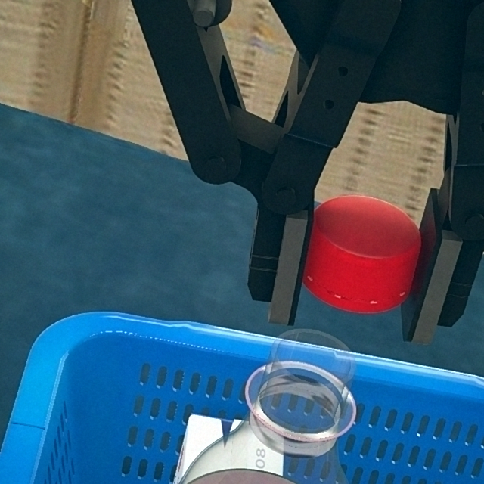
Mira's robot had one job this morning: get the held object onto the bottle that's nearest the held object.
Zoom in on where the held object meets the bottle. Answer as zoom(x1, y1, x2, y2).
zoom(194, 150, 484, 440)
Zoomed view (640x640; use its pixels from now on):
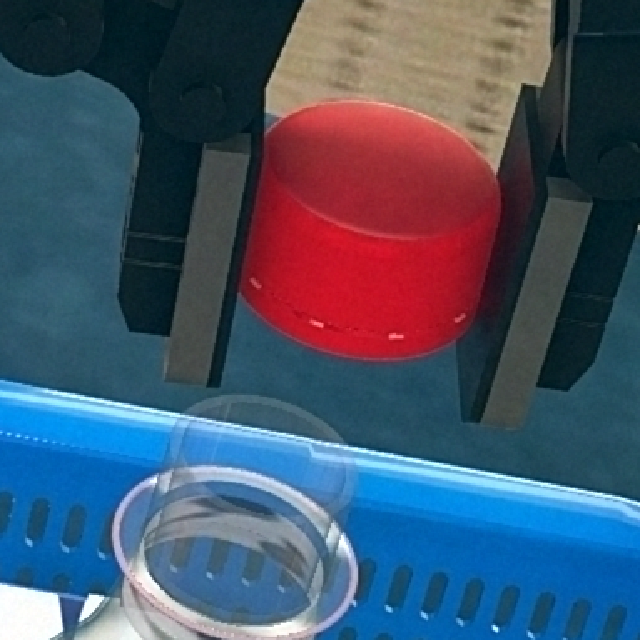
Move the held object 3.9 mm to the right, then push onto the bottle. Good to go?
Not yet. That move goes the wrong way. Tilt the held object's tail end 3° to the right and 2° away from the viewer, pivoting on its leading end. Shift the held object 3.9 mm to the left. Then guide it straight on.
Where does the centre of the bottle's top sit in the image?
(264, 457)
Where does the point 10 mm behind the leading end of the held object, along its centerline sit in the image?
(369, 213)
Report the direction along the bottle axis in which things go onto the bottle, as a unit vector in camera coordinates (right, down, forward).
[-0.19, 0.79, 0.58]
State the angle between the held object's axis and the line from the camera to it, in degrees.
53
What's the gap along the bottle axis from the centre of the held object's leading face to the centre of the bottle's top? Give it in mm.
31.9 mm
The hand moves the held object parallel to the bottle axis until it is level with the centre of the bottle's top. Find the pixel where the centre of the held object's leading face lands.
(292, 470)
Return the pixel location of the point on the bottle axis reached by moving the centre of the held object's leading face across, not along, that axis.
(323, 264)
